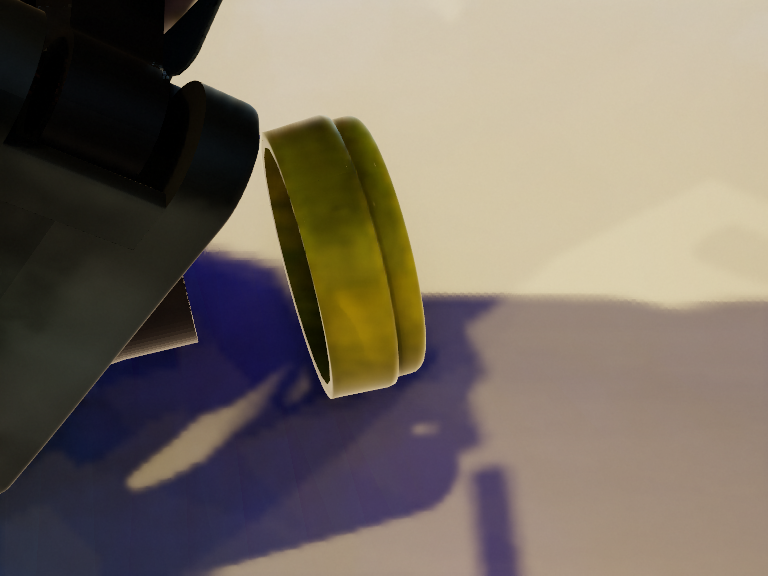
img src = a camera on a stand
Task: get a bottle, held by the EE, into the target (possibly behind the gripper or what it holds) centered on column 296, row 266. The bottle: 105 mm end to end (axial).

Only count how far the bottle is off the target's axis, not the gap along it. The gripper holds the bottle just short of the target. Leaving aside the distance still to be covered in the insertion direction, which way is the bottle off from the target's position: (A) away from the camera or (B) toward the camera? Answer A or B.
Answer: A
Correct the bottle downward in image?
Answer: Yes
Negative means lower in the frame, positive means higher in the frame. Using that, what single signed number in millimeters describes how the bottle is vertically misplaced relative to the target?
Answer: +7.7 mm
